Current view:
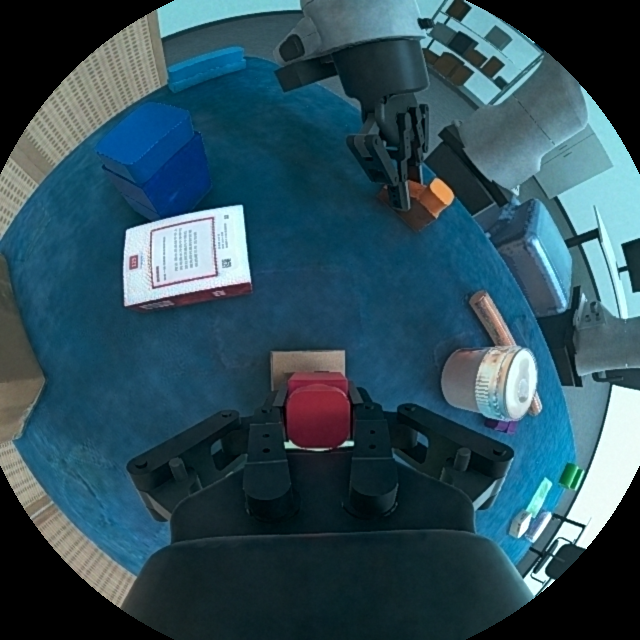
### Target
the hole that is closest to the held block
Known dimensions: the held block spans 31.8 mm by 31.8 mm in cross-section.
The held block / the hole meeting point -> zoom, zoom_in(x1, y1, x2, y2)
zoom_in(230, 330, 370, 470)
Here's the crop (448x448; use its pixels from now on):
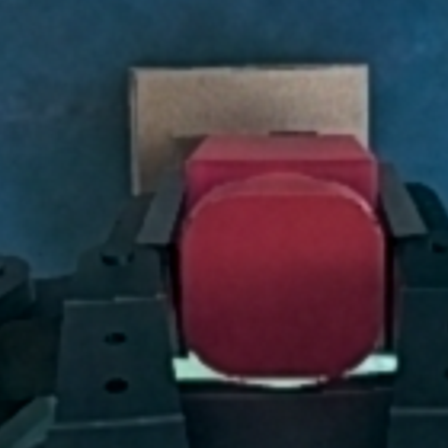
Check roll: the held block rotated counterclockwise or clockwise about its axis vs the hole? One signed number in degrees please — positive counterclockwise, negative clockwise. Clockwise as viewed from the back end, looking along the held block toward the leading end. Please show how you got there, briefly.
Across its leading end, its midline runs from (207, 207) to (355, 206)
Matched to the hole, that would run from (207, 208) to (355, 205)
So it's rolled about 1° clockwise
Final answer: -1
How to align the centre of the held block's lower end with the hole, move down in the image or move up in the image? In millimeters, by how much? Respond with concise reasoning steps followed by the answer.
Leading end at (281, 207), hole at (249, 205)
Gap along the axis ≈ 8.4 mm
Pushed straight in, it lands at (273, 200)
Its miss has a component of 3.6 px up in the image
Scale that way ≈ 4.32 px/mm
Offset = 3.6 / 4.32 = 0.8 mm
Final answer: 0.8 mm down
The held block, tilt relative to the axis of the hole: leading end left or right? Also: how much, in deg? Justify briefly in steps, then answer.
Leading end at (281, 207)
50 mm back along its center line: (282, 273)
If it were straight, that would be at (354, 266)
The difference has a component of 70.3 px left
At about 6.36 px/mm, that's 70.3 / 6.36 = 11.1 mm
Its back end leans asin(11.1 / 50) = 13° that way, so its leading end points right
Final answer: 13 degrees right
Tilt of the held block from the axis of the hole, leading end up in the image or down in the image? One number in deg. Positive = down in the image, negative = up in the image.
-1
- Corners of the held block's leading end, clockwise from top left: (206, 134), (355, 134), (354, 276), (208, 277)
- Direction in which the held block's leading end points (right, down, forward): [-0.01, 0.11, 0.99]
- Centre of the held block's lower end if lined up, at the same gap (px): (256, 212)
